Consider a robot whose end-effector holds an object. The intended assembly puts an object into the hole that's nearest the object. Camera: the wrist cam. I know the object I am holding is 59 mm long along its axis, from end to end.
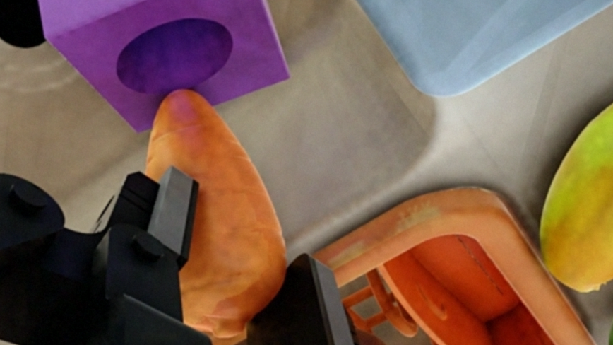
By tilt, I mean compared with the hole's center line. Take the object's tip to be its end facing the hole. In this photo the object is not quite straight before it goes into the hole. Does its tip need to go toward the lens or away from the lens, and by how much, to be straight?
Away from the lens, 4°
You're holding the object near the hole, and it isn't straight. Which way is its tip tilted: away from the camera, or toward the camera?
toward
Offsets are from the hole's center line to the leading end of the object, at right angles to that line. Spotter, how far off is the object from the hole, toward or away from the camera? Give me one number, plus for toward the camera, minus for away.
-13.9 mm
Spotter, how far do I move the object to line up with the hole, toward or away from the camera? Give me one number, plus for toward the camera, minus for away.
+13.9 mm
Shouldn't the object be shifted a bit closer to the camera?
Yes
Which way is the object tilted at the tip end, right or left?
Right
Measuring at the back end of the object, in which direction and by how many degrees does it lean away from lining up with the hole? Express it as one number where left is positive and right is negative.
+2°
